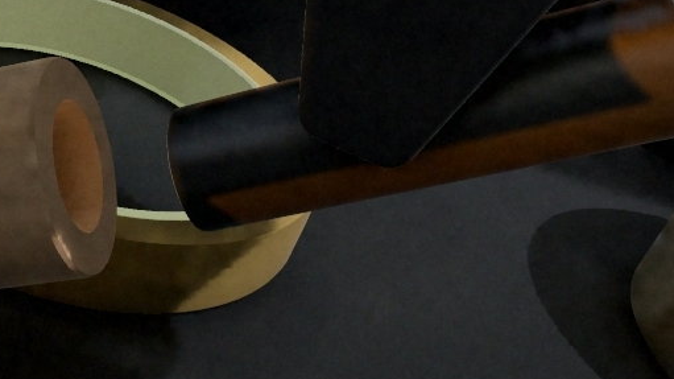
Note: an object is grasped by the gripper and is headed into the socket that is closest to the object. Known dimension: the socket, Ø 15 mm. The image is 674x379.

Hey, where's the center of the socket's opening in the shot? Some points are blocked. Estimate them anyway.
(78, 165)
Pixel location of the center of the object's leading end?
(180, 172)
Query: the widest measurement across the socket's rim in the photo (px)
135 px
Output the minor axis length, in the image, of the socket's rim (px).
46 px
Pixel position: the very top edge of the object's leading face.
(166, 111)
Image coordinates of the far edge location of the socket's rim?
(100, 162)
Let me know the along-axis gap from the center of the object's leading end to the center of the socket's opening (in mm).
10.4 mm
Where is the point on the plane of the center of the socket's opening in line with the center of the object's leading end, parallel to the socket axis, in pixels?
(92, 186)
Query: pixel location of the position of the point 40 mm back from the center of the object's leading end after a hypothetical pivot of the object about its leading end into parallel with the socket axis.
(572, 110)
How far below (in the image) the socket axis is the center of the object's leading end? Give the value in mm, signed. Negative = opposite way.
2.5
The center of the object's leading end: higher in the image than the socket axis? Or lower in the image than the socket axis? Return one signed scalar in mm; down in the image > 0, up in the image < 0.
2.5
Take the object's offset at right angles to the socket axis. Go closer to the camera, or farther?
Closer.
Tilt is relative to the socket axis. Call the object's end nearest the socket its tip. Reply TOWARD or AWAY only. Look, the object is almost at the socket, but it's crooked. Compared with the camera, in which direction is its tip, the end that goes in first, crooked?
AWAY
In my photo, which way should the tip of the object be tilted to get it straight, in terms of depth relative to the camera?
Toward the camera
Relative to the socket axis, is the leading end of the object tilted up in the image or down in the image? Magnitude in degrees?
down, 4°
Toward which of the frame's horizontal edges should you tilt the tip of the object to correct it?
Toward the top edge
